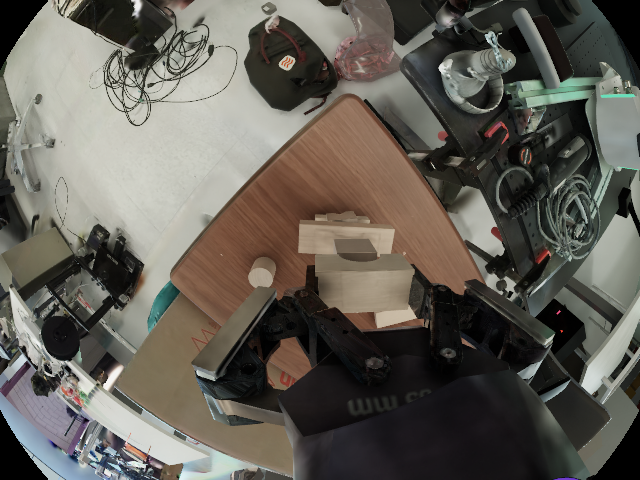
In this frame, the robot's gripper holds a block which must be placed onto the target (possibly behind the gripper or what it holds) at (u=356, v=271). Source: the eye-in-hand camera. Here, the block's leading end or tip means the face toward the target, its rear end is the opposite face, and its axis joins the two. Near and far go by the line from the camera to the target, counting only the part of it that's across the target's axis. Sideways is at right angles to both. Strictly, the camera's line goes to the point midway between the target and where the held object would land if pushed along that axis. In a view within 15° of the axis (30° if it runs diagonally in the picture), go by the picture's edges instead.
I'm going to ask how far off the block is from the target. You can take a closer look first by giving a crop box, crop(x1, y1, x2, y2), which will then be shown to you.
crop(300, 180, 430, 310)
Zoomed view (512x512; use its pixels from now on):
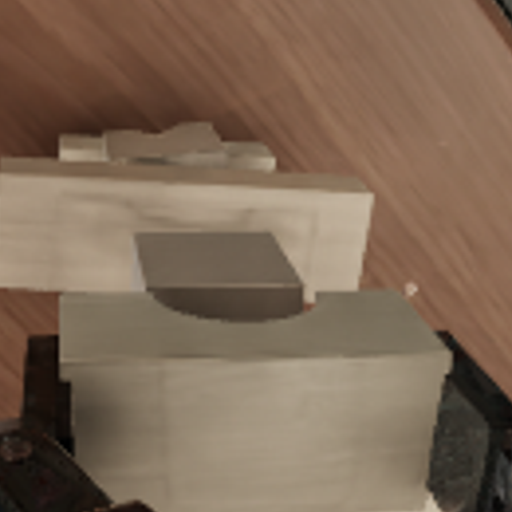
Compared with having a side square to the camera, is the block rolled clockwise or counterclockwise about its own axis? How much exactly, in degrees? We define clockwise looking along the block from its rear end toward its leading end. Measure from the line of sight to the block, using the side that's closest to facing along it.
23° clockwise
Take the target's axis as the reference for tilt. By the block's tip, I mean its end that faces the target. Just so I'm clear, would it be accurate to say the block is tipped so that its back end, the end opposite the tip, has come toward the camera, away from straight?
Yes
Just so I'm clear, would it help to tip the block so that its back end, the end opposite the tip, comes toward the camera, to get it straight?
No
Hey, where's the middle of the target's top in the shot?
[222, 361]
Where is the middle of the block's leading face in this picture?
[228, 366]
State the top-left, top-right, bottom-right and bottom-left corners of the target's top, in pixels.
[144, 287], [307, 283], [293, 428], [141, 435]
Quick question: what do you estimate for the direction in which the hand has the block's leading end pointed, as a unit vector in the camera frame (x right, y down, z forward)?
[-0.02, -0.29, 0.96]
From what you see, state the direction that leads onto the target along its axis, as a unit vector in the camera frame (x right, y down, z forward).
[-0.03, -0.35, 0.94]
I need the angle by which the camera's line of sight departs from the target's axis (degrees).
29
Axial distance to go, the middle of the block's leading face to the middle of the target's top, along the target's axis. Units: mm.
2.5 mm
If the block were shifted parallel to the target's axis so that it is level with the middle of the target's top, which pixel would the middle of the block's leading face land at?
[226, 359]
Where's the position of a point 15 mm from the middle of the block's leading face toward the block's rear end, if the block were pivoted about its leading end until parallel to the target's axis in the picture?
[243, 407]
